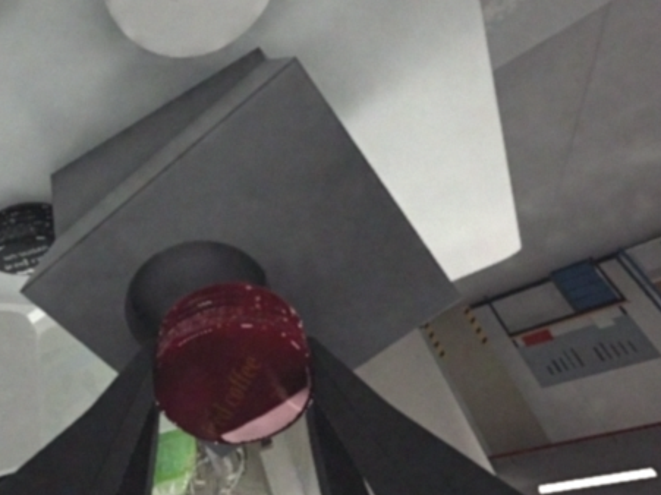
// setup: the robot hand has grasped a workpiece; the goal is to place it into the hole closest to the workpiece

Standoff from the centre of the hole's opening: 12 mm
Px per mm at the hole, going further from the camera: 2.9
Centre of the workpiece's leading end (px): (230, 339)
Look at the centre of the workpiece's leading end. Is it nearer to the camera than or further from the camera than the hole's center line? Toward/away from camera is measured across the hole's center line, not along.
Further
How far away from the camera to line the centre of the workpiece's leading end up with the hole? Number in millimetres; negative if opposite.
-3
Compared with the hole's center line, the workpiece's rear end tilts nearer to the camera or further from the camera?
Further
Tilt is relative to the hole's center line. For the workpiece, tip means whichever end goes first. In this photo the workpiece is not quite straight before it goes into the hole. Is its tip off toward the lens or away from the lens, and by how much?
Toward the lens, 2.8°
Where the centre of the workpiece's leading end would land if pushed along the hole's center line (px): (225, 313)
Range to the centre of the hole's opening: 11.8 cm
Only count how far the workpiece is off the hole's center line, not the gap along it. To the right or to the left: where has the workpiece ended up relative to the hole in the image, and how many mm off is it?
To the right, 7 mm
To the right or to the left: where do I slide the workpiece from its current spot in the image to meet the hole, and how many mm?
To the left, 7 mm
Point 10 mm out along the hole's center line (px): (201, 329)
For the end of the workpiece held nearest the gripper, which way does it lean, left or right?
left
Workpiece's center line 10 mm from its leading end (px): (232, 367)
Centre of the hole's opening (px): (199, 308)
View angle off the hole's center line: 33.7 degrees
